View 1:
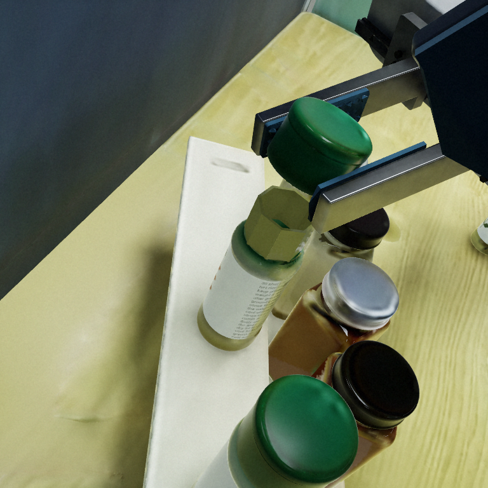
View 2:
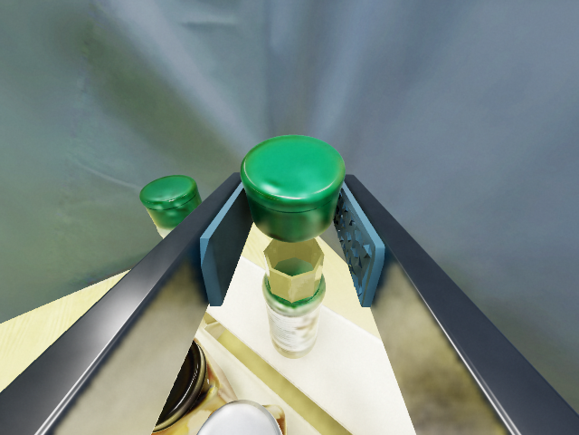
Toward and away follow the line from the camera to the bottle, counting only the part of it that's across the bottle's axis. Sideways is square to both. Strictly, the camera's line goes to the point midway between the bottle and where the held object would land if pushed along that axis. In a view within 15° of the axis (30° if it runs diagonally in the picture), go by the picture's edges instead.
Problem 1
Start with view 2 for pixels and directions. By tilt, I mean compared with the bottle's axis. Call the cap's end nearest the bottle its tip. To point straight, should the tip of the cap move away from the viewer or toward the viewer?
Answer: toward
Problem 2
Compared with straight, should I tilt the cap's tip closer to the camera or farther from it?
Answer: Closer to the camera.
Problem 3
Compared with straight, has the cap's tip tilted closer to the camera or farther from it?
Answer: Farther from the camera.
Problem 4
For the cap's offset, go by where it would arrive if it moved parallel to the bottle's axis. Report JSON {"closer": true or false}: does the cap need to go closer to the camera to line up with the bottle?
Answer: {"closer": true}
